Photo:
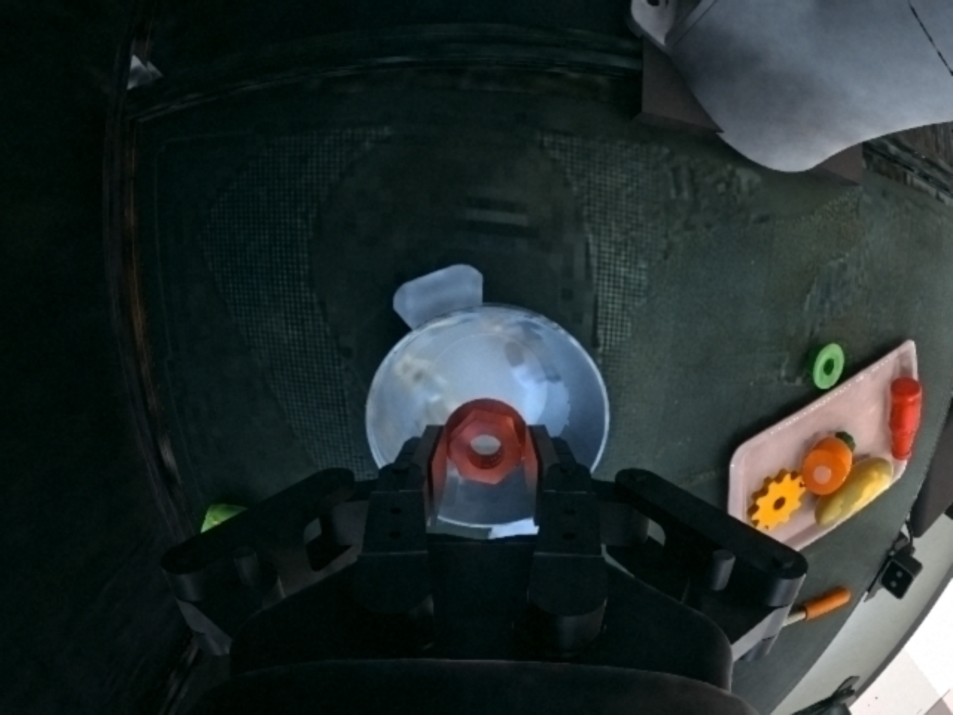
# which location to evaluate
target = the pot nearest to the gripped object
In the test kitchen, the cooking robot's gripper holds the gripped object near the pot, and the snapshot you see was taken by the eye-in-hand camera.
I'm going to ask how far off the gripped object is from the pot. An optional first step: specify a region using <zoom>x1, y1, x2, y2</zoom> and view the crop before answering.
<zoom>220, 120, 680, 580</zoom>
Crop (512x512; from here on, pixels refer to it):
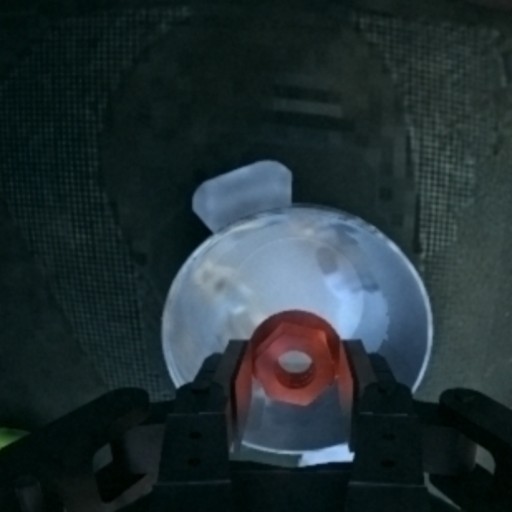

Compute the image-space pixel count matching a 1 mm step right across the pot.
2.4

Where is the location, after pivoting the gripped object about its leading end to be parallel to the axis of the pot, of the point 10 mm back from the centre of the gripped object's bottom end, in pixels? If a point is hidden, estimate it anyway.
(295, 369)

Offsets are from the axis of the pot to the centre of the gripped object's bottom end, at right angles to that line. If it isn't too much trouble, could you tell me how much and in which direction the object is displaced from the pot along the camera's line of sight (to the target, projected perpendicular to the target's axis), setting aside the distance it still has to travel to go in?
12 mm toward the camera

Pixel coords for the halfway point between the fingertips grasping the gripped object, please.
(295, 374)

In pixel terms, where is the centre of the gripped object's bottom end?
(295, 355)

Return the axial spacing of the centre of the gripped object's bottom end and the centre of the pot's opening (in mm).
31 mm

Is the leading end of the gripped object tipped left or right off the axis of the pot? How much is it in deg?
right, 1 deg

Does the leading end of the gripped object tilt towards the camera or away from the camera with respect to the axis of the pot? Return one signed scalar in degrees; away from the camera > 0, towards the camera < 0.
6

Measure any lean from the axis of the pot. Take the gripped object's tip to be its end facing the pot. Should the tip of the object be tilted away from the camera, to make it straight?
No

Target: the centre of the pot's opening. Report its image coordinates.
(297, 346)

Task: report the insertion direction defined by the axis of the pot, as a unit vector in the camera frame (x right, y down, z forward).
[0.01, -0.28, 0.96]

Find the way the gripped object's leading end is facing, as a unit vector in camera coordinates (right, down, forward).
[0.03, -0.18, 0.98]

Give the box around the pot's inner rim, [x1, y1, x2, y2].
[166, 213, 427, 451]

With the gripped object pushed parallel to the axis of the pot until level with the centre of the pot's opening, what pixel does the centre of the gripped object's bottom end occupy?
(294, 320)
